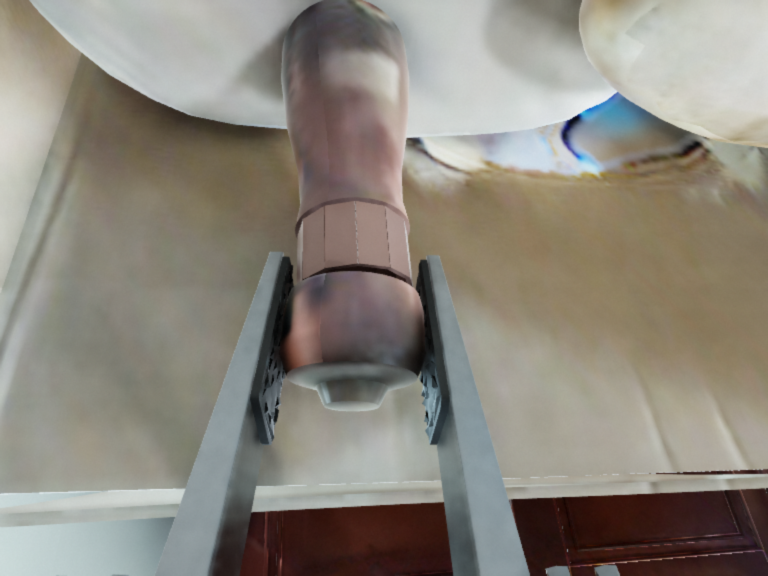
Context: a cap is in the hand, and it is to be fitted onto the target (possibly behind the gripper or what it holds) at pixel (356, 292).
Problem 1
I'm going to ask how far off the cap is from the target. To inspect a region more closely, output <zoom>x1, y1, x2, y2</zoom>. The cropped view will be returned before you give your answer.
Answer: <zoom>210, 210, 470, 470</zoom>
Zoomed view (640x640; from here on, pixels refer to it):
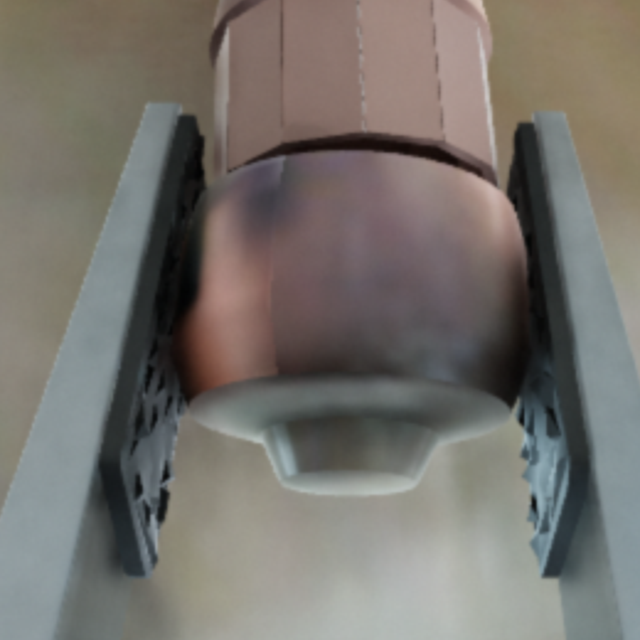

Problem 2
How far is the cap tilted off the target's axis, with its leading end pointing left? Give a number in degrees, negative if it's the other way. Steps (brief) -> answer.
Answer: Leading end at (356, 225)
30 mm back along its center line: (349, 479)
If it were straight, that would be at (368, 478)
The difference has a component of 19.6 px left
At about 9.3 px/mm, that's 19.6 / 9.3 = 2.1 mm
Its back end leans asin(2.1 / 30) = 4° that way, so its leading end points right
Final answer: -4

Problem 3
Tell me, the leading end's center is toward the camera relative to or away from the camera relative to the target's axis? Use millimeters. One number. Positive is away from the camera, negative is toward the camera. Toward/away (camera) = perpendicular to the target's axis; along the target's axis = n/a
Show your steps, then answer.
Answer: Leading end at (356, 225), target at (360, 202)
Gap along the axis ≈ 2.9 mm
Pushed straight on, it lands at (355, 203)
Its miss has a component of 1.4 px away from the camera
Scale that way ≈ 3.53 px/mm
Offset = 1.4 / 3.53 = 0.4 mm
Final answer: 0.4
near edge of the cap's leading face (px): (352, 149)
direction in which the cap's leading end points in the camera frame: [0.00, -0.90, 0.43]
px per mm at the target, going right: 8.3
